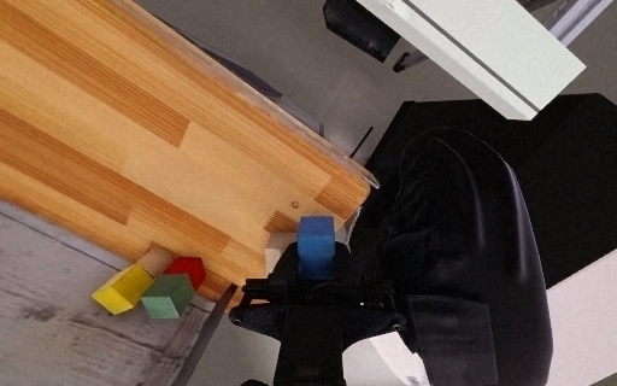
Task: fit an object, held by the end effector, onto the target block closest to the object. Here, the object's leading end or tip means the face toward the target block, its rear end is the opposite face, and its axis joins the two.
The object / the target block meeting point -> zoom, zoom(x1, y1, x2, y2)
zoom(190, 100, 430, 340)
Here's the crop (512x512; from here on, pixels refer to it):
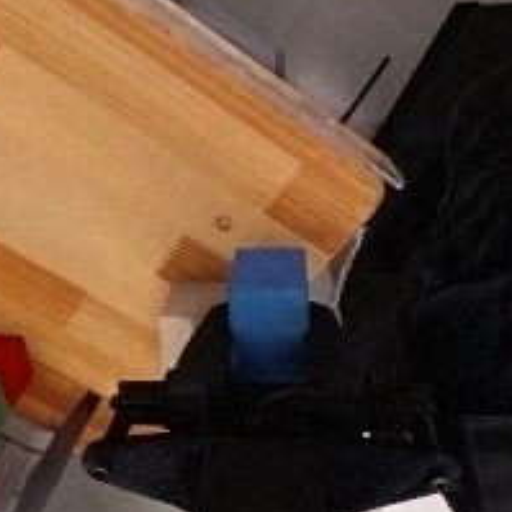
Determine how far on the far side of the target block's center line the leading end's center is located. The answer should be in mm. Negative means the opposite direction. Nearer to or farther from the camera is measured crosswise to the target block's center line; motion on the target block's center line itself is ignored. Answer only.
-42.9
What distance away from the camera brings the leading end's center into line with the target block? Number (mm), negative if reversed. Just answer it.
42.9
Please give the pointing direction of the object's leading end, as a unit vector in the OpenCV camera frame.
[0.07, -0.38, 0.92]
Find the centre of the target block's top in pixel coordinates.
[191, 371]
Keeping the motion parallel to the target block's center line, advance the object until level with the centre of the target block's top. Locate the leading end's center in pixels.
[272, 307]
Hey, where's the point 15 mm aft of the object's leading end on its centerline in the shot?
[271, 332]
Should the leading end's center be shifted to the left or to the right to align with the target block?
Left
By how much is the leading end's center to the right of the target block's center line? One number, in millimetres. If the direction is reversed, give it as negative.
31.9
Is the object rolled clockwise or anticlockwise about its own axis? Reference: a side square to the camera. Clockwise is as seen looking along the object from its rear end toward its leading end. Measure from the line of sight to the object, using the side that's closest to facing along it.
Anticlockwise
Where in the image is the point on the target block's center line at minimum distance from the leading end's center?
[190, 372]
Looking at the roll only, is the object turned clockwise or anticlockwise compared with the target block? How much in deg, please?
6 degrees anticlockwise
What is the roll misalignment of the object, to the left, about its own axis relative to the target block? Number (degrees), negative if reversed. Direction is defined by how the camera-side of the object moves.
6
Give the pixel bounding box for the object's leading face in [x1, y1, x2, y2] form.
[235, 245, 306, 364]
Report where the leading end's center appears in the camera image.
[272, 309]
